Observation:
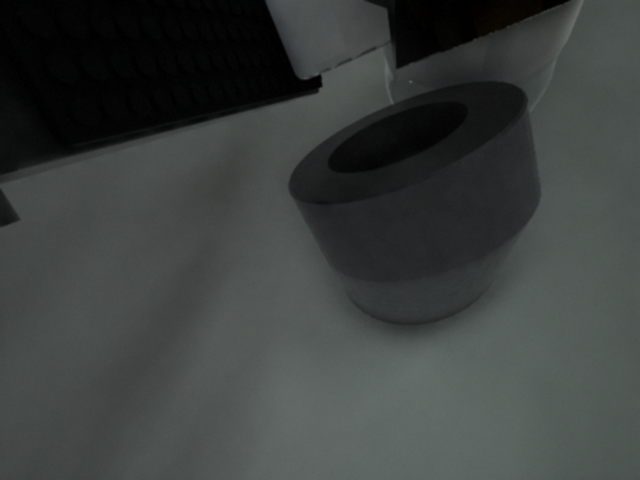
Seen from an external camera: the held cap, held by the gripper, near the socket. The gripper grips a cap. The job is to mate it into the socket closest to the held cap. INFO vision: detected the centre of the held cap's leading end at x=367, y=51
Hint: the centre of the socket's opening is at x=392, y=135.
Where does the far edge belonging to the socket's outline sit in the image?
x=386, y=117
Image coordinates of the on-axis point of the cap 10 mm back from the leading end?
x=351, y=2
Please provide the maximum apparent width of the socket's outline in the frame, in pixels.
150
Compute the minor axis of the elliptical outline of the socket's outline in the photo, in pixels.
46
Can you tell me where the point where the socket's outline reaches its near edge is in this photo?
x=401, y=160
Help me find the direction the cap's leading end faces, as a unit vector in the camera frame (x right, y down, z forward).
[0.38, 0.83, 0.40]
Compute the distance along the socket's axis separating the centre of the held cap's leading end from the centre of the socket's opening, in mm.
20.9
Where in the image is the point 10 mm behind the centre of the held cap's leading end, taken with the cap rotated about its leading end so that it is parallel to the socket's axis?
x=350, y=3
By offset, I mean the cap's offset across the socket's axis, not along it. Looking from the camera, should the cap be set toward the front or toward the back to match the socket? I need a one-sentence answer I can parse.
It should be set toward the back.
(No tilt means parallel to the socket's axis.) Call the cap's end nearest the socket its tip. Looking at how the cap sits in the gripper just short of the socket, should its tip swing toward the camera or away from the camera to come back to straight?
Its tip should swing 5° away from the camera.
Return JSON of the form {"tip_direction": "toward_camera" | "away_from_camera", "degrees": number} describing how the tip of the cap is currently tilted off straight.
{"tip_direction": "toward_camera", "degrees": 5}
